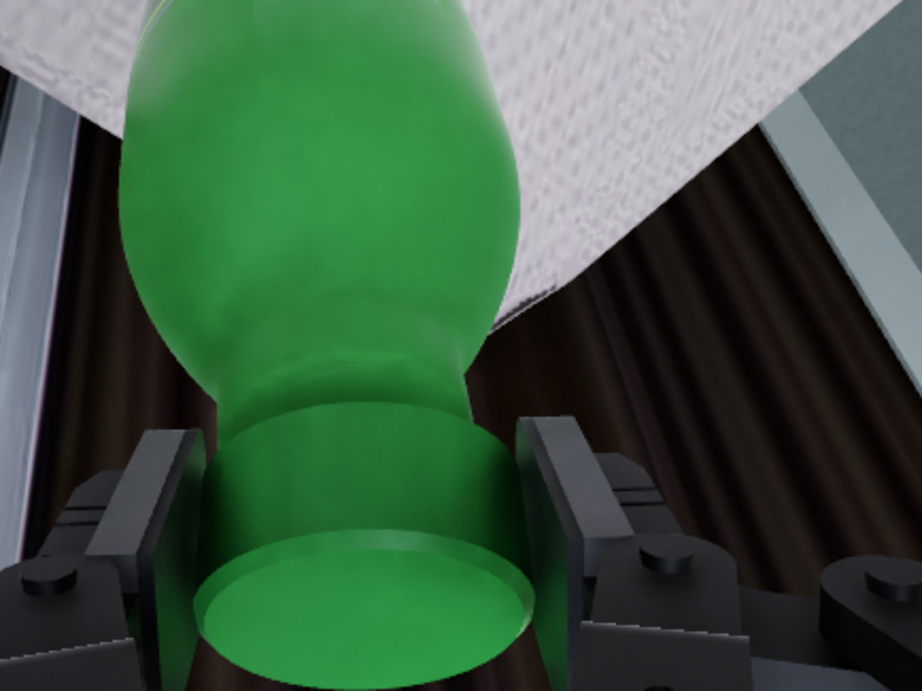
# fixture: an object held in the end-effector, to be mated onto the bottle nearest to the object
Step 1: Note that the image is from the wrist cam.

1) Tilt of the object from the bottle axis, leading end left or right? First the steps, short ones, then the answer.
Leading end at (361, 492)
10 mm back along its center line: (363, 566)
If it were straight, that would be at (369, 558)
The difference has a component of 6.8 px left
At about 8.36 px/mm, that's 6.8 / 8.36 = 0.8 mm
Its tail end leans asin(0.8 / 10) = 5° that way, so its leading end points right
=> Right
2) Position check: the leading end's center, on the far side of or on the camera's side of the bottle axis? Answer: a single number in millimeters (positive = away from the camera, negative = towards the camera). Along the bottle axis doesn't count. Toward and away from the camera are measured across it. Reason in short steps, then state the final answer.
Leading end at (361, 492), bottle at (347, 452)
Gap along the axis ≈ 8.2 mm
Pushed straight on, it lands at (356, 442)
Its miss has a component of 8.6 px towards the camera
Scale that way ≈ 5.08 px/mm
Offset = 8.6 / 5.08 = 1.7 mm
=> -1.7
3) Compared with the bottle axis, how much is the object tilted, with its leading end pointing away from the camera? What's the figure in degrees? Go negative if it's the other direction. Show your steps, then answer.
If it were straight, the object would be seen about 51° from end-on
It's seen about 60° from end-on
Its tail end leans 60 - 51 = 9° away from the camera, so its leading end points towards the camera
=> -9
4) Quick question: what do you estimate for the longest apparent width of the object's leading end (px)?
319 px
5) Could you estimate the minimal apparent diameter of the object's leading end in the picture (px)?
165 px
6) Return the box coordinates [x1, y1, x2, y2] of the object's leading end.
[201, 401, 520, 567]
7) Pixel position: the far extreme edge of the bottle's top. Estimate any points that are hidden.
(356, 530)
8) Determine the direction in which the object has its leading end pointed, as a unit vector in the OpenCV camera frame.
[-0.03, -0.73, 0.68]
